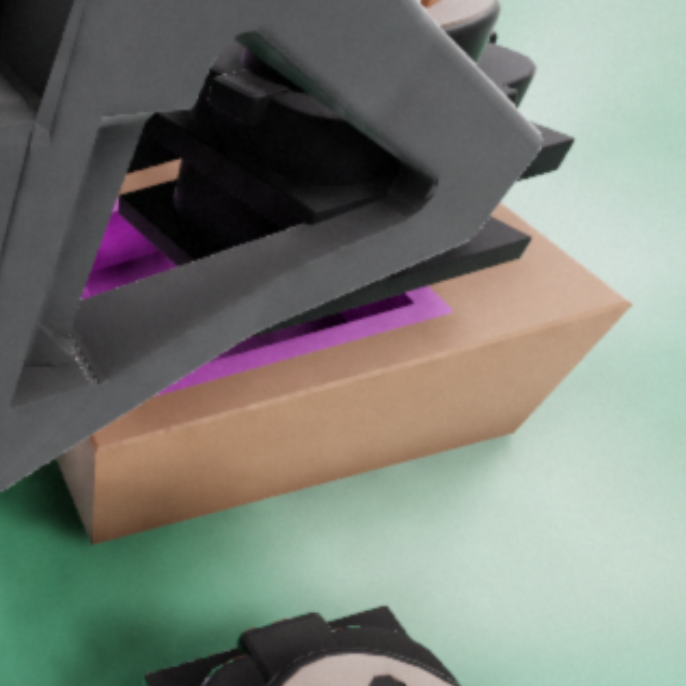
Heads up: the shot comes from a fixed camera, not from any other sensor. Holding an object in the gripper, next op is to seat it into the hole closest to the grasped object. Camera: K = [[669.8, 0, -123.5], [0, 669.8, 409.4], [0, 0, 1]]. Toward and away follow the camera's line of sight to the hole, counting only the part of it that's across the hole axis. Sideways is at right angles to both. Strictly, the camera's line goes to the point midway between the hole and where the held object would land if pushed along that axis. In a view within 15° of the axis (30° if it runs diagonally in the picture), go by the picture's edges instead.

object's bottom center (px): (295, 233)
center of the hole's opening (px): (213, 262)
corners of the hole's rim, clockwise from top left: (54, 230), (275, 162), (415, 303), (139, 382)
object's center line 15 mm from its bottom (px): (323, 148)
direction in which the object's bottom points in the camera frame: [0.15, 0.70, 0.70]
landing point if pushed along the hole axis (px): (282, 274)
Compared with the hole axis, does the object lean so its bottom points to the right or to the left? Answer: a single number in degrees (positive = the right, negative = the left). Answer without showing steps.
0
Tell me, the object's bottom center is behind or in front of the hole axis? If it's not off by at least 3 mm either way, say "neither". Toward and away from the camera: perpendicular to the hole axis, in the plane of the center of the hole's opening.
neither
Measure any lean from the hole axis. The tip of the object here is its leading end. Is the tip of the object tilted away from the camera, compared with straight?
No
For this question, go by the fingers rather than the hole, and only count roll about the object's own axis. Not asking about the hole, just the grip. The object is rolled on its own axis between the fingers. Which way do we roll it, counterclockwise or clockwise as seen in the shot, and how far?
Clockwise, 6°
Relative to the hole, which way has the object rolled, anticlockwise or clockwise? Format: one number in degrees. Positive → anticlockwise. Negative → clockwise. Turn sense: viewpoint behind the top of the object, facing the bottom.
+6
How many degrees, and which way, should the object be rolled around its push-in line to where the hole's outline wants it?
6° clockwise.
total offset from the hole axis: 12 mm
